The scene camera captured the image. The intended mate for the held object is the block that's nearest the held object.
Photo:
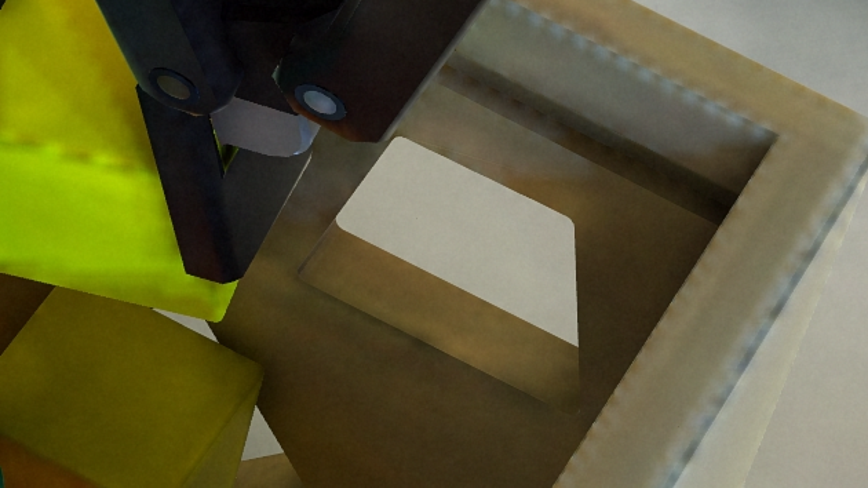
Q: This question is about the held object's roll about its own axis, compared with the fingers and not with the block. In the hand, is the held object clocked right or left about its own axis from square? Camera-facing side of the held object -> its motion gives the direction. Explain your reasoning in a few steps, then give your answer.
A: Across its lower end, its midline runs from (28, 170) to (264, 224)
Square in the fingers, that would run from (34, 160) to (259, 234)
So it's rolled about 6° right
=> right
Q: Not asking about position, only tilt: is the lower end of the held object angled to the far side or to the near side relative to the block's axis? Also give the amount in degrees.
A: far side, 10°
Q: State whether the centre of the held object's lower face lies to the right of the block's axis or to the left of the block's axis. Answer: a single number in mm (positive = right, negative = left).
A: -1.6
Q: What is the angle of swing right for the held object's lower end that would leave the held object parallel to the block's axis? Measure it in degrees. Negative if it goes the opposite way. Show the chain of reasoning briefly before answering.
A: Lower end at (146, 197)
20 mm back along its center line: (122, 97)
If it were straight, that would be at (173, 81)
The difference has a component of 46.1 px left
At about 8.78 px/mm, that's 46.1 / 8.78 = 5.3 mm
Its top leans asin(5.3 / 20) = 15° that way, so its lower end points right
=> -15
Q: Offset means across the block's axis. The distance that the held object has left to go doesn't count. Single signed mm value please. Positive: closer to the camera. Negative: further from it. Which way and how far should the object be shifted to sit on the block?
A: -5.0
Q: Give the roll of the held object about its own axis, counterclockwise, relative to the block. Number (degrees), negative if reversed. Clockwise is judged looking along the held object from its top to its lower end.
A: 8
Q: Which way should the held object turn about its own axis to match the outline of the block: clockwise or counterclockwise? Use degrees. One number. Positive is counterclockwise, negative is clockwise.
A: -8
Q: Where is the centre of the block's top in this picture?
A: (114, 386)
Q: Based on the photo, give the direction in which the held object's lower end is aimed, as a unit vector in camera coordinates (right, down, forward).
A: [0.04, 0.59, 0.81]
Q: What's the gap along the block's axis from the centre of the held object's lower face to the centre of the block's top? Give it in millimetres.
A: 40.4 mm
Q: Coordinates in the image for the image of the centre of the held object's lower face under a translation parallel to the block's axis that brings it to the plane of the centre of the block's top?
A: (95, 414)
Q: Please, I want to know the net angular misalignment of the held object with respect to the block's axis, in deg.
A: 18°
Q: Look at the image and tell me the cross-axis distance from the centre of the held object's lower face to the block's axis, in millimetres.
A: 5.3 mm
